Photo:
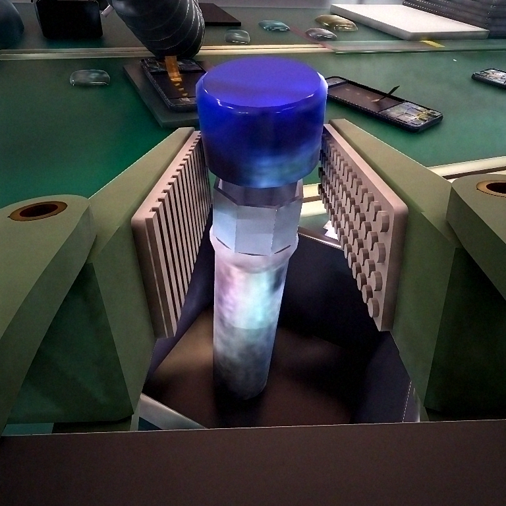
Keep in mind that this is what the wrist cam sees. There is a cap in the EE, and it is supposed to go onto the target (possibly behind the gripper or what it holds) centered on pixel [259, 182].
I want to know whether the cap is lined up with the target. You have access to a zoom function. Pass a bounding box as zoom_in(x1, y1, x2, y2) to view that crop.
zoom_in(140, 10, 350, 220)
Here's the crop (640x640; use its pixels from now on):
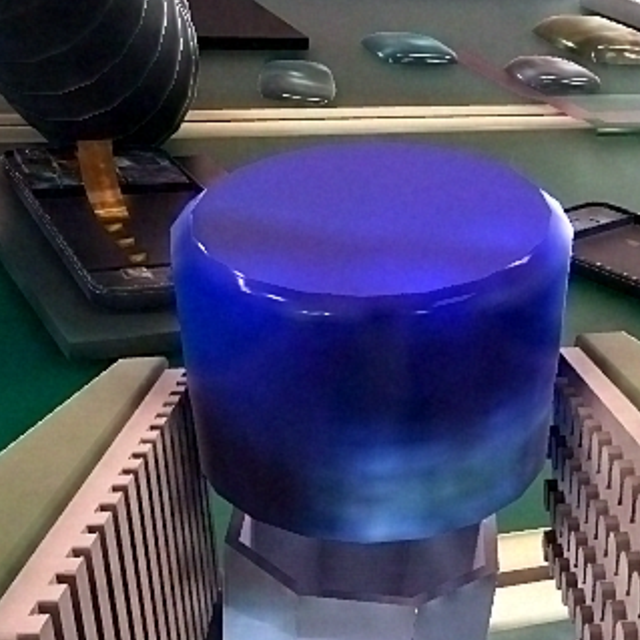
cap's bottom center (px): (371, 434)
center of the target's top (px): (364, 526)
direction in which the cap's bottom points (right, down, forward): [0.02, 0.69, 0.73]
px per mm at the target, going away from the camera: 5.1
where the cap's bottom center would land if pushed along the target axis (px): (363, 514)
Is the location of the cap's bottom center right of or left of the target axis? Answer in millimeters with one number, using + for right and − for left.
-0.3
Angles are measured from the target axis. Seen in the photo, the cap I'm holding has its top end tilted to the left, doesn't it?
Yes
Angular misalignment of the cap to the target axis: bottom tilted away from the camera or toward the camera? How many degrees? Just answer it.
away, 6°
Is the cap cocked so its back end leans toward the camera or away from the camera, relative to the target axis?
toward
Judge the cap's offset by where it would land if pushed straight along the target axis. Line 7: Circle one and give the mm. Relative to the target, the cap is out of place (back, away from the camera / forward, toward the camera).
Back, away from the camera, 2.2 mm
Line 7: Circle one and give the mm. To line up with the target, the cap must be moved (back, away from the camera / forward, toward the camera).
Forward, toward the camera, 2.2 mm
